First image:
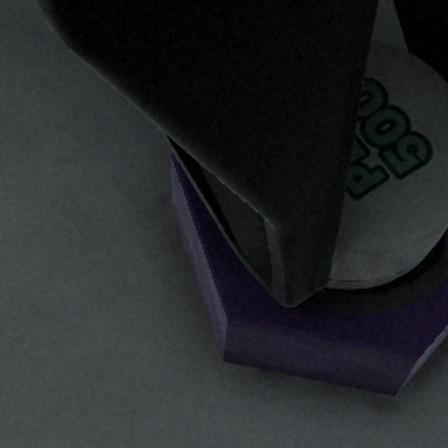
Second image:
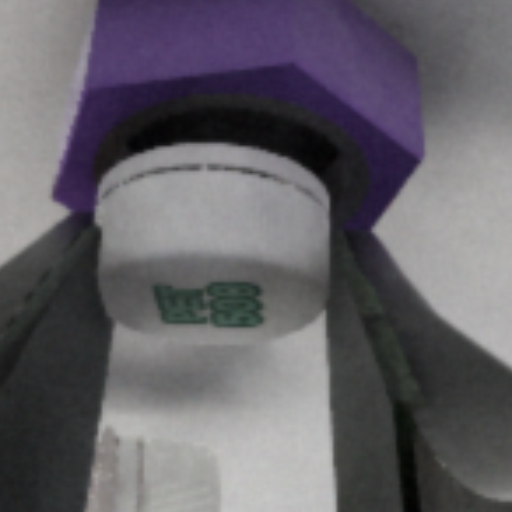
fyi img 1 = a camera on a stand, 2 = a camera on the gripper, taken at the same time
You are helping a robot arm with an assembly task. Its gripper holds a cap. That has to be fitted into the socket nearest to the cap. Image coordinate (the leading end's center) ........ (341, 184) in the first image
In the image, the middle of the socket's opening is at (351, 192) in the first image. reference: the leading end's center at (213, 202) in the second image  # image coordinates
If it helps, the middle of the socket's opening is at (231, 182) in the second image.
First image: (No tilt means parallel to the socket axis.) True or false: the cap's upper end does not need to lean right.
true
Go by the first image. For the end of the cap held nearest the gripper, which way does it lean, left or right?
right
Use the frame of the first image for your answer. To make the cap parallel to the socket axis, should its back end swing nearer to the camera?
no
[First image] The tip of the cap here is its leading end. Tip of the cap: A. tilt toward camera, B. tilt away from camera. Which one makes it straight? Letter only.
A
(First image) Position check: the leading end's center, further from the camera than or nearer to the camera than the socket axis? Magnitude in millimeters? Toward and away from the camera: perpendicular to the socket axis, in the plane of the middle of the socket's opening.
nearer, 1.4 mm
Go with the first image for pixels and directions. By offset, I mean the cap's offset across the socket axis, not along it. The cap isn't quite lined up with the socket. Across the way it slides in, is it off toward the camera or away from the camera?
toward
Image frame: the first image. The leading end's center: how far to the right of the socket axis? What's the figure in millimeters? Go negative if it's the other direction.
-1.6
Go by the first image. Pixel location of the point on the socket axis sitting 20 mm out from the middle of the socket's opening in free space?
(374, 116)
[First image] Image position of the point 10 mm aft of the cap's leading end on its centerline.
(356, 153)
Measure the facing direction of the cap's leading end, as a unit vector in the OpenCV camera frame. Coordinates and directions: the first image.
[-0.22, 0.32, 0.92]
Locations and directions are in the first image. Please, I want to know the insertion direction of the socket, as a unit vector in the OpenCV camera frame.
[-0.16, 0.40, 0.90]
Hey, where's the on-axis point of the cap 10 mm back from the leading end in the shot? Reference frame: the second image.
(210, 272)
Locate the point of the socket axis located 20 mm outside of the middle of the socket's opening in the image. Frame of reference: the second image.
(225, 313)
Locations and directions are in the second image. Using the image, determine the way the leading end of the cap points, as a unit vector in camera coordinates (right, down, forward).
[0.01, -0.85, 0.52]
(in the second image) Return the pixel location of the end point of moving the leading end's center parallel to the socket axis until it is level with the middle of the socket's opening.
(215, 180)
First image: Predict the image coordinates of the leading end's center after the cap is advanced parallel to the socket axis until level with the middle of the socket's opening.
(338, 197)
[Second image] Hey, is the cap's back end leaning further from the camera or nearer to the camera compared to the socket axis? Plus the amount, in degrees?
further, 6 degrees
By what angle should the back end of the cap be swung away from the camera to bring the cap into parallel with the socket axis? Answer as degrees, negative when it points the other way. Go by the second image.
-6
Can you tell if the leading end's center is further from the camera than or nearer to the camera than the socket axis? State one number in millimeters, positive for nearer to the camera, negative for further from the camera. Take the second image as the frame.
+0.3
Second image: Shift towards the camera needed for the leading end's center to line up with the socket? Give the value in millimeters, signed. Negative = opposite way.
-0.3
